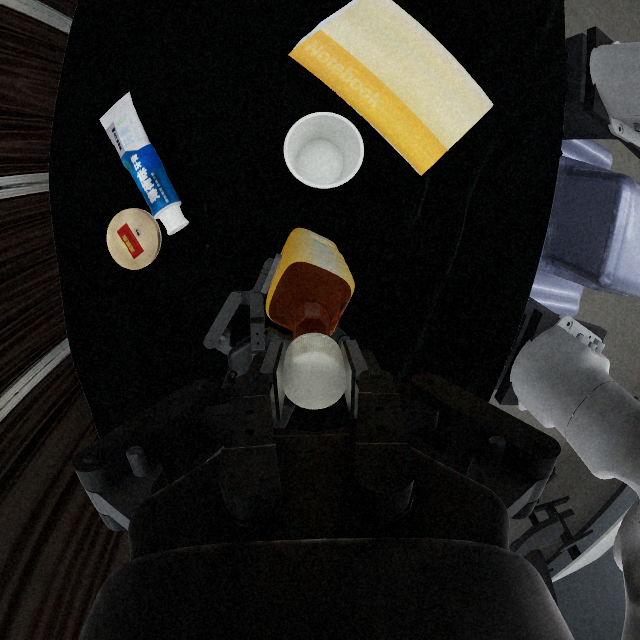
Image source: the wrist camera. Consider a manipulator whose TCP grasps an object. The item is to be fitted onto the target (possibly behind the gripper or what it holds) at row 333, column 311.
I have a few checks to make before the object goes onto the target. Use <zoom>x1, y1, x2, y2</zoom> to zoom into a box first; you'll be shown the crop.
<zoom>250, 280, 390, 420</zoom>
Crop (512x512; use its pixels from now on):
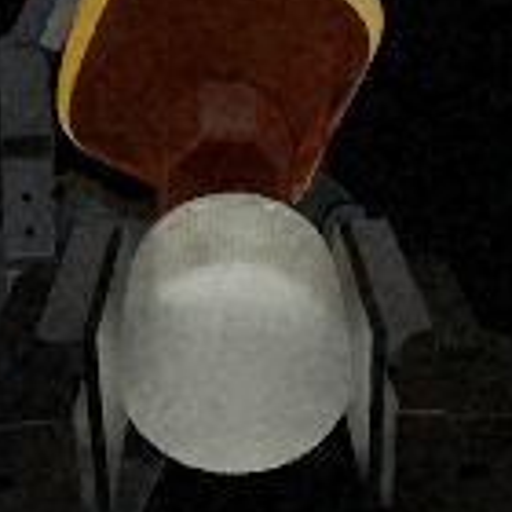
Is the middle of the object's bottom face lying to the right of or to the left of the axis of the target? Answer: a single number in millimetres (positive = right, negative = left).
0.2
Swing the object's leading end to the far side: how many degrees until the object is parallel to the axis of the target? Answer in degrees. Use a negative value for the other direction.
-8.0
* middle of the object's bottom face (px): (233, 291)
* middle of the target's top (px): (225, 194)
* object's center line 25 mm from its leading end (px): (236, 375)
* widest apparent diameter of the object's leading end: 209 px
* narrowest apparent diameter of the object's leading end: 190 px
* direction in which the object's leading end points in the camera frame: [-0.03, -0.28, 0.96]
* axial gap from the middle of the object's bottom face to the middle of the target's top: 30.2 mm
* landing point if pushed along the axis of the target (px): (227, 193)
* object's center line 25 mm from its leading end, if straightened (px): (239, 399)
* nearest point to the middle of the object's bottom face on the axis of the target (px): (231, 292)
